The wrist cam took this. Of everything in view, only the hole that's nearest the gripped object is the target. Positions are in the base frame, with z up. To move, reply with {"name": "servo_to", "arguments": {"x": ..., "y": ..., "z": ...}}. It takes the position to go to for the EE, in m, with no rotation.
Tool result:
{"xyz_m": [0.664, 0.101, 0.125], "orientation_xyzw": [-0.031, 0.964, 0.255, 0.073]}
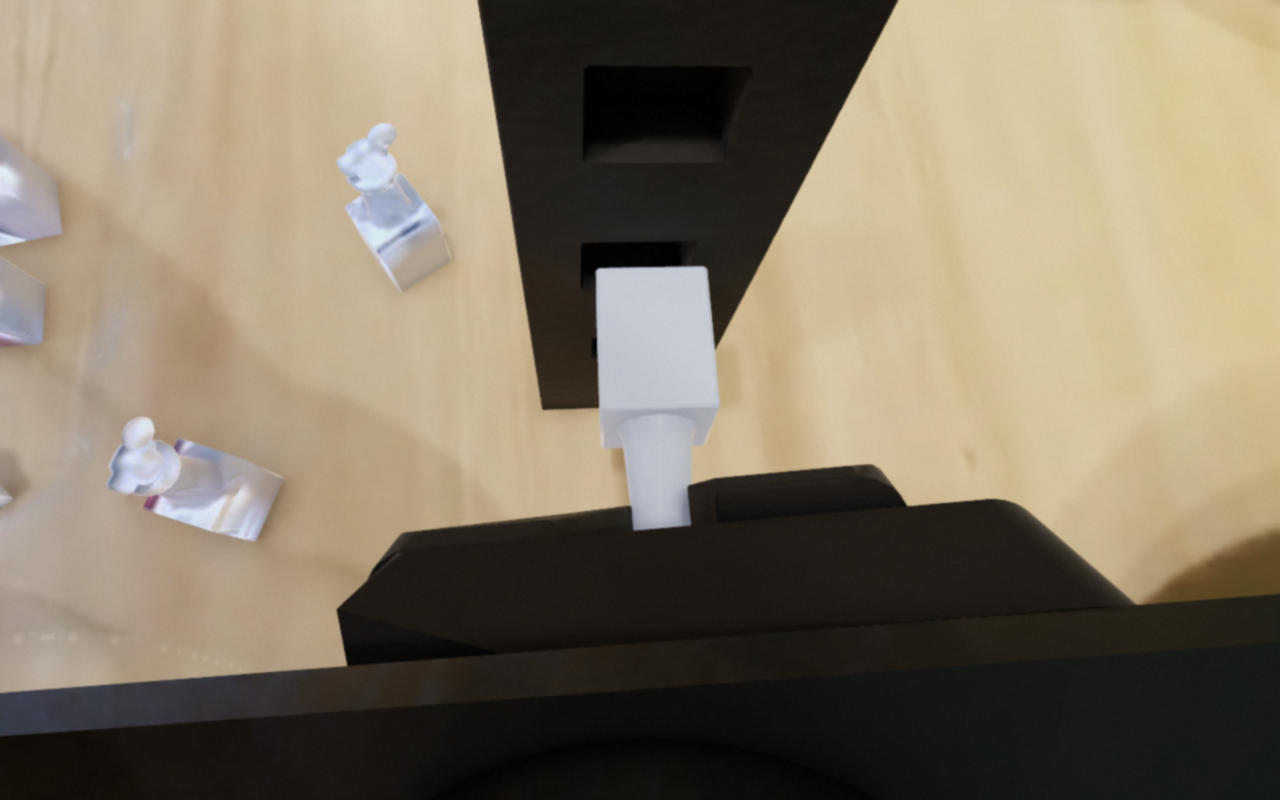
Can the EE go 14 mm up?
{"name": "servo_to", "arguments": {"x": 0.664, "y": 0.101, "z": 0.139}}
